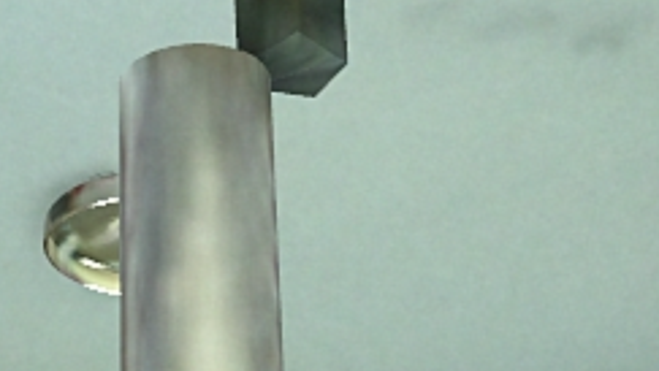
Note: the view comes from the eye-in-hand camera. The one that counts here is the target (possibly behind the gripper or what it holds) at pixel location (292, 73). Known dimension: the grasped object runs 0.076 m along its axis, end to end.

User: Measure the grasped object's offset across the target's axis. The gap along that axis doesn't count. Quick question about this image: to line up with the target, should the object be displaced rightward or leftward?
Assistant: It should be displaced rightward.
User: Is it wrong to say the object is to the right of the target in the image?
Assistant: Yes
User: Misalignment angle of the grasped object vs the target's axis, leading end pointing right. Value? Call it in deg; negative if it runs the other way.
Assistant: -1.5
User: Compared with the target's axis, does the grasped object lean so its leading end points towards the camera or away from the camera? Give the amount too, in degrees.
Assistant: Towards, 1.0°
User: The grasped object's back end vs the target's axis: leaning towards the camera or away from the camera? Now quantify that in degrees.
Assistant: Away, 1.0°
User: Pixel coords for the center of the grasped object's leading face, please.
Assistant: (194, 86)
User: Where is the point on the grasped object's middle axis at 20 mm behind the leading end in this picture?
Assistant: (200, 310)
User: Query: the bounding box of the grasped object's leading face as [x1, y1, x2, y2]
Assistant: [118, 43, 270, 125]
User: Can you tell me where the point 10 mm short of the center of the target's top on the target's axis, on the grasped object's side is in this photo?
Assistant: (294, 182)
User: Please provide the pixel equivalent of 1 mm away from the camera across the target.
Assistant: 6.9
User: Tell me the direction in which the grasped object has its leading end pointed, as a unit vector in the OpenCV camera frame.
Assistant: [0.00, -0.94, 0.34]
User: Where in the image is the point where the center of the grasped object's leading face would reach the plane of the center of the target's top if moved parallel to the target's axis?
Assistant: (194, 76)
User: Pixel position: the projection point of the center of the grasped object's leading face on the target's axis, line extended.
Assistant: (292, 83)
